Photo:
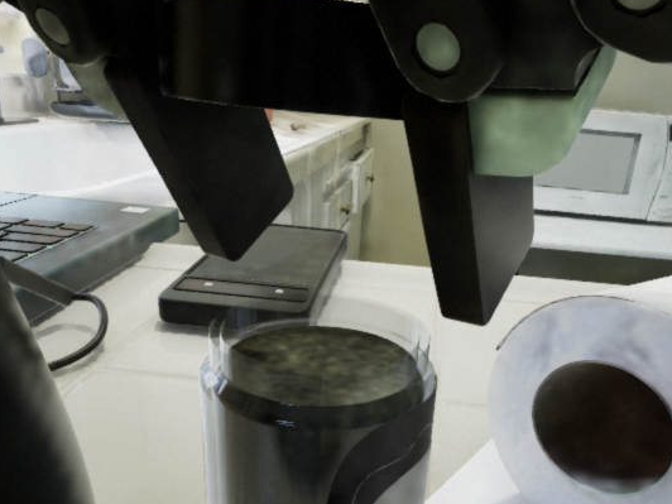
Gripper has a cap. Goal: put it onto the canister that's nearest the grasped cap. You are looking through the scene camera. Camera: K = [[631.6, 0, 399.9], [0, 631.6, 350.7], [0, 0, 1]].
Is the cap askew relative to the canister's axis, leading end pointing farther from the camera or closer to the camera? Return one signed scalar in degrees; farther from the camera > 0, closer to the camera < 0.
-1

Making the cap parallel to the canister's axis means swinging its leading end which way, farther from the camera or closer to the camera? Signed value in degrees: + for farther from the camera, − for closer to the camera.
+1

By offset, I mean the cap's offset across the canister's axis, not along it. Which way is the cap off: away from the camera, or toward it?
toward

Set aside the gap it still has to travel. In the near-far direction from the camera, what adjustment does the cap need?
Move it farther from the camera.

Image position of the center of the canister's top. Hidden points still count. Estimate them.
(321, 355)

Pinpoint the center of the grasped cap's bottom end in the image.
(325, 107)

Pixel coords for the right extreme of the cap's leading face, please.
(475, 121)

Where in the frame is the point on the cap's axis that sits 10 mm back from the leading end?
(328, 31)

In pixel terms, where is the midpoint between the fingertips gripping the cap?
(365, 256)

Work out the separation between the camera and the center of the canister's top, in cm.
11.7 cm

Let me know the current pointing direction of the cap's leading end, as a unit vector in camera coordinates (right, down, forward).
[-0.09, 0.92, 0.38]

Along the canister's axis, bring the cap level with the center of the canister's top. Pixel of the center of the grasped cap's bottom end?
(317, 374)

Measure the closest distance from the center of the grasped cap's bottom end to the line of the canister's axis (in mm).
8 mm
